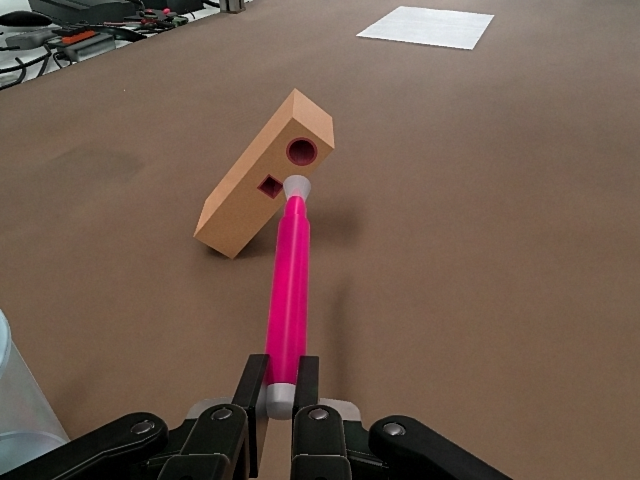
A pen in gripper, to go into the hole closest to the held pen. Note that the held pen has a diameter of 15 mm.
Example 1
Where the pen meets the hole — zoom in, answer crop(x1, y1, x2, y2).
crop(220, 110, 380, 270)
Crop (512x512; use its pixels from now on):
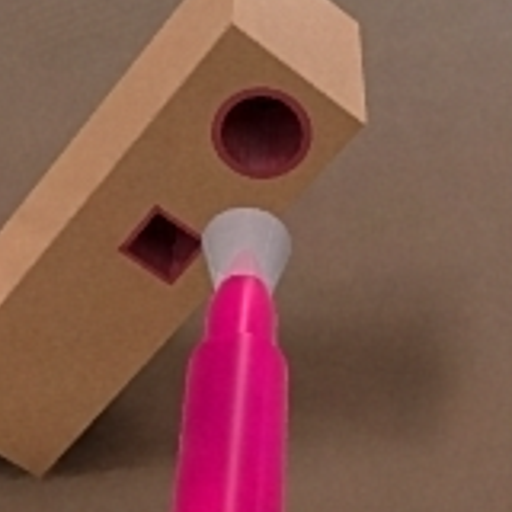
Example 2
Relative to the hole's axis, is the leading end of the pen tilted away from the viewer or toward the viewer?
Toward
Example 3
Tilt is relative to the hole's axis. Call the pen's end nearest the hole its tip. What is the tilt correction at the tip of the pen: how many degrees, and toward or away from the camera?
4° away from the camera
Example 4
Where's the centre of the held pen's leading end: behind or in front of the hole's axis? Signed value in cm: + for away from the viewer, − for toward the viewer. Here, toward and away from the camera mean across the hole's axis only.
-0.2
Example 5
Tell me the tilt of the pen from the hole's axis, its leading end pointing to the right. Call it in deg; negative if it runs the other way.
0
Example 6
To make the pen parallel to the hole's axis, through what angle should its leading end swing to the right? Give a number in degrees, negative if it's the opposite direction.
0
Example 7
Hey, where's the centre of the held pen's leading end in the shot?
(247, 238)
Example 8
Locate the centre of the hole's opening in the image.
(261, 134)
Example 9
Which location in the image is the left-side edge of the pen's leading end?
(205, 236)
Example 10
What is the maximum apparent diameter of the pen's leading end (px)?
84 px
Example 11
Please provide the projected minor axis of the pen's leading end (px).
69 px
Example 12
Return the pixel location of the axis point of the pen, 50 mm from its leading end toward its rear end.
(233, 438)
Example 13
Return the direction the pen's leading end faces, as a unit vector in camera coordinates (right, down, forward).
[0.00, -0.66, 0.75]
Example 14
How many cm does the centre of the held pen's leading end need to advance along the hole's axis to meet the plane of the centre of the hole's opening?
4.4 cm
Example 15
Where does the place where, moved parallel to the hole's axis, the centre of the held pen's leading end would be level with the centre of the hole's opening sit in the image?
(253, 122)
